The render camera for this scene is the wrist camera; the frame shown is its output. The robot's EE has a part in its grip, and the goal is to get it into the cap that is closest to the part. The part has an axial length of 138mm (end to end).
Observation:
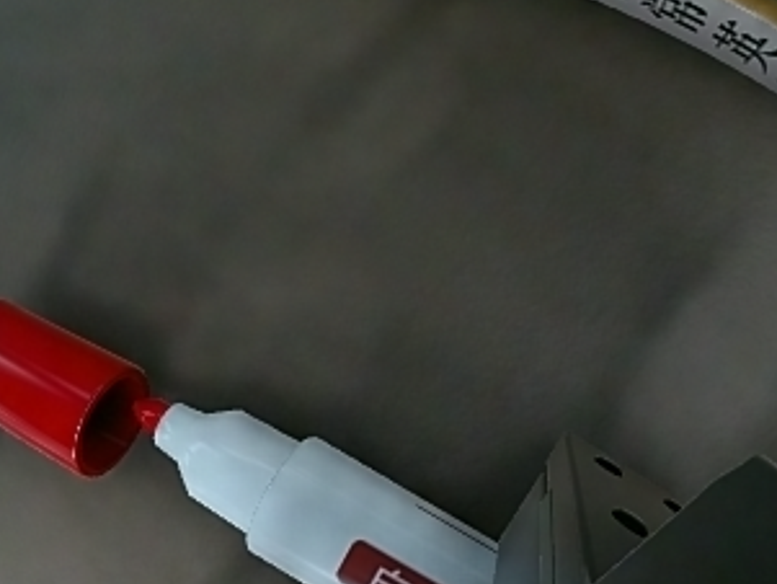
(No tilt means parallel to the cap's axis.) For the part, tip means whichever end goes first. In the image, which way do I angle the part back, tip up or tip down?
Tip down
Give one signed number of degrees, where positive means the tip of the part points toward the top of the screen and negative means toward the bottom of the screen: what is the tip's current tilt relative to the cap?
3.6
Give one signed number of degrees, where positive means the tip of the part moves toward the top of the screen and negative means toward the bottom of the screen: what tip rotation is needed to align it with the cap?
-3.6
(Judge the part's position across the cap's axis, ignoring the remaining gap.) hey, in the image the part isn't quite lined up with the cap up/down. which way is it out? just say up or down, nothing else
up
